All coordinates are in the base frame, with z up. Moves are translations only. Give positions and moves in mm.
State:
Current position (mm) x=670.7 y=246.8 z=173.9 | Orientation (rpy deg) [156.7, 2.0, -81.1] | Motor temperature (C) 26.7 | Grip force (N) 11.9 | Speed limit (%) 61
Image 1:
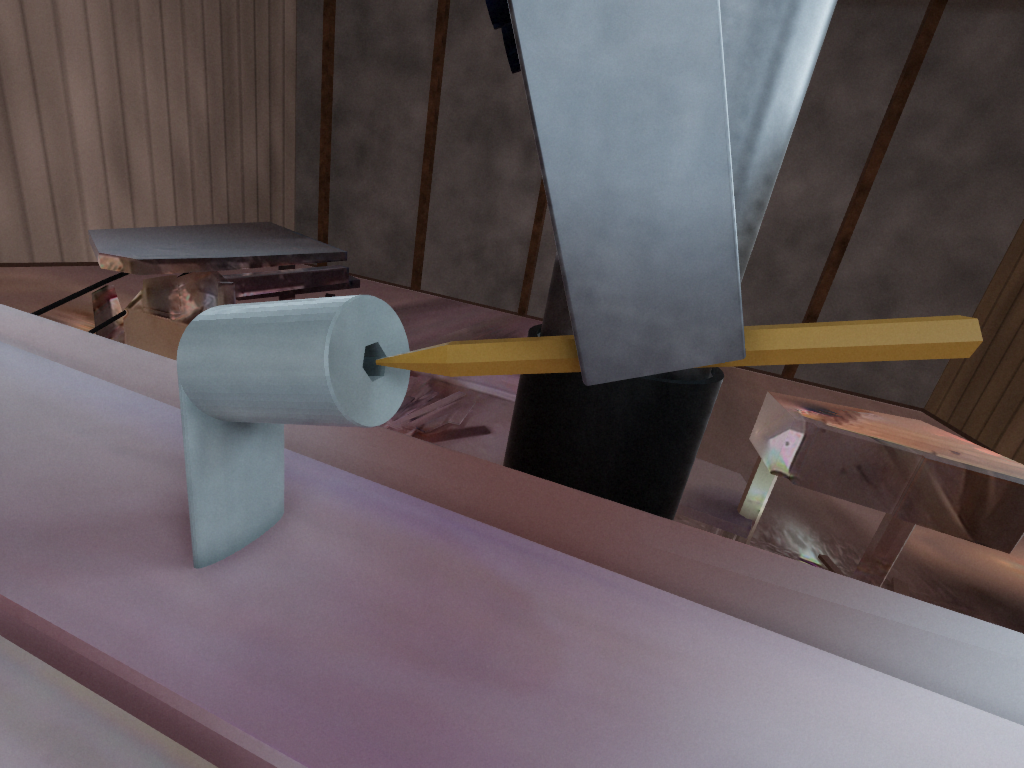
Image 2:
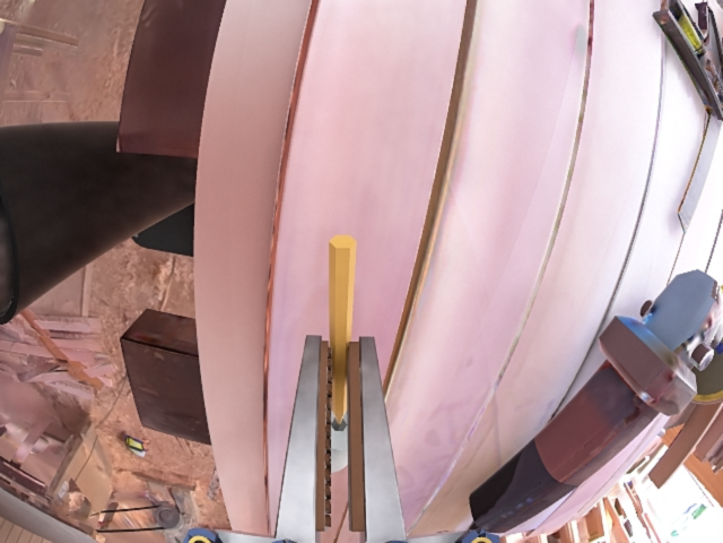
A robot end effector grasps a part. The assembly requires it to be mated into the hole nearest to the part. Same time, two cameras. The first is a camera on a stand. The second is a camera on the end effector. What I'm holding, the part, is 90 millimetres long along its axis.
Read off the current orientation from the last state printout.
[156.7, 2.0, -81.1]
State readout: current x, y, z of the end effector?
x=670.7 y=246.8 z=173.9
